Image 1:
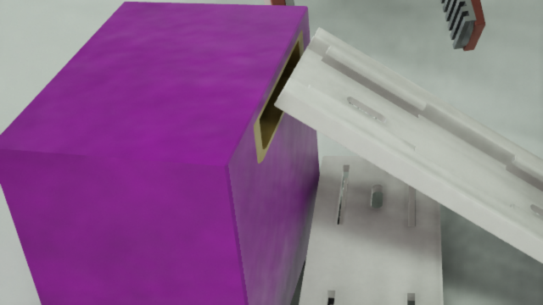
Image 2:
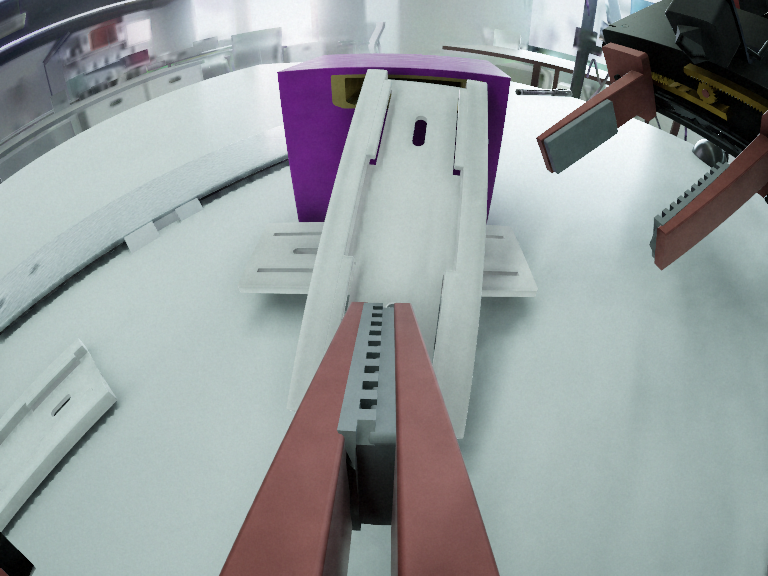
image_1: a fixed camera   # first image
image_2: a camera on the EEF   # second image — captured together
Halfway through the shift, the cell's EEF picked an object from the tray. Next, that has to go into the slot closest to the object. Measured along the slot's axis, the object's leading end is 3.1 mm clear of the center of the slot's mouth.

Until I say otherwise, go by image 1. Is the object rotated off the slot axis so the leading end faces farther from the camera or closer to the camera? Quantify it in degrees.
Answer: Closer, 14 degrees
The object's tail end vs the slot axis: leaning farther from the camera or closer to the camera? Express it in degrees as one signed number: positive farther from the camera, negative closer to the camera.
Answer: 14
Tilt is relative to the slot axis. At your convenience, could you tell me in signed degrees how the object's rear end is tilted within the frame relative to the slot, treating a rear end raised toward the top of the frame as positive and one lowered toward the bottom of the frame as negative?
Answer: -28°
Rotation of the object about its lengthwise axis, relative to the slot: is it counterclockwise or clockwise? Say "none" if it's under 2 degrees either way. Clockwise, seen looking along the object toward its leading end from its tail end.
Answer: Clockwise
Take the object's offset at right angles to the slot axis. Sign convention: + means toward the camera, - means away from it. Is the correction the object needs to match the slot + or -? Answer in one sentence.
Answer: The correction is +.
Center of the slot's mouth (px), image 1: (282, 93)
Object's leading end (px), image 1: (297, 63)
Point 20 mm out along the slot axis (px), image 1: (353, 97)
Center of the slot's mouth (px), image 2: (405, 92)
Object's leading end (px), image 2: (426, 80)
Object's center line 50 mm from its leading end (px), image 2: (409, 201)
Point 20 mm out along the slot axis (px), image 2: (400, 104)
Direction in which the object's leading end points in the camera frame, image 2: [0.16, -0.95, 0.25]
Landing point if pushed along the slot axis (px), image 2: (427, 78)
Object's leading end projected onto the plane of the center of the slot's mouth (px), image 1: (286, 63)
